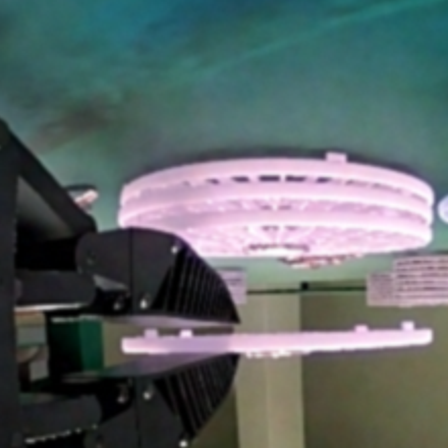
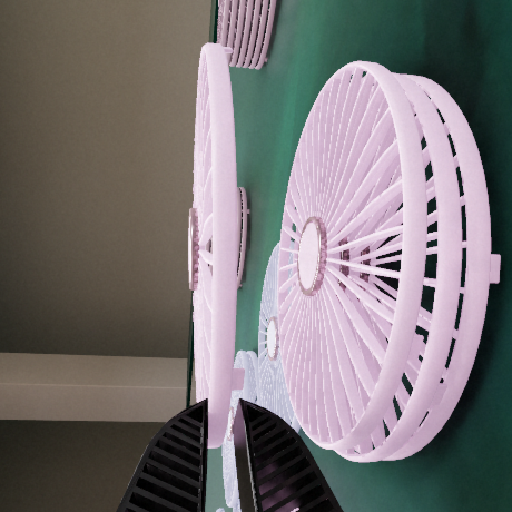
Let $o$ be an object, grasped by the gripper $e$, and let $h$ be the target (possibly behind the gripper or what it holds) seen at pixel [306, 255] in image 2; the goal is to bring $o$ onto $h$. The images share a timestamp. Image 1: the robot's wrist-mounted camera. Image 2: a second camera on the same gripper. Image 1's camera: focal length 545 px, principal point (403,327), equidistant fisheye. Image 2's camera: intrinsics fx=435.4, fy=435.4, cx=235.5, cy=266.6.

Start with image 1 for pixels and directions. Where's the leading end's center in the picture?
(276,327)

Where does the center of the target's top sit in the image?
(276,253)

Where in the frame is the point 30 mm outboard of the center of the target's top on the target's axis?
(276,318)

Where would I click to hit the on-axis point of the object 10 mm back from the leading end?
(277,349)

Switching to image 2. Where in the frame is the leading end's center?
(221,249)

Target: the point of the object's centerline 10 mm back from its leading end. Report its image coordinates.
(195,249)

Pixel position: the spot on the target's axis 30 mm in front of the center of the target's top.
(231,251)

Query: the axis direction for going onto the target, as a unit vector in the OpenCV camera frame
[0.99, 0.06, 0.12]

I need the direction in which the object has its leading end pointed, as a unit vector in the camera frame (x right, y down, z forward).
[0.99, 0.00, 0.13]

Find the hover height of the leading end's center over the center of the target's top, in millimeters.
34.0

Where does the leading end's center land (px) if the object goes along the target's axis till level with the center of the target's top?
(306,254)

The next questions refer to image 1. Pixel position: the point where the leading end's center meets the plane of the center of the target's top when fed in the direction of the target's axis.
(275,253)

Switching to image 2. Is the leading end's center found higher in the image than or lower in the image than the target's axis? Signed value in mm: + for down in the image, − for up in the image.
-0.4

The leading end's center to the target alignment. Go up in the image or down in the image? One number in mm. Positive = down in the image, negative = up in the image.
0.4

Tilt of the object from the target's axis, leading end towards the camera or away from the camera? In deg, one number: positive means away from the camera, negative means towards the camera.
1

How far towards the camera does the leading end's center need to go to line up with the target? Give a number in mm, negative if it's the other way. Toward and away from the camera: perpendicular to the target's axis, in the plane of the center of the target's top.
-0.1

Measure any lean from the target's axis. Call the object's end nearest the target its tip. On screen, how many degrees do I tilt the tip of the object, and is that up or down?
3°, down

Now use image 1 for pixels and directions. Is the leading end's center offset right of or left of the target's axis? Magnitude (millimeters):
0.2 mm left

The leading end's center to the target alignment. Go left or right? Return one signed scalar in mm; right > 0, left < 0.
0.2
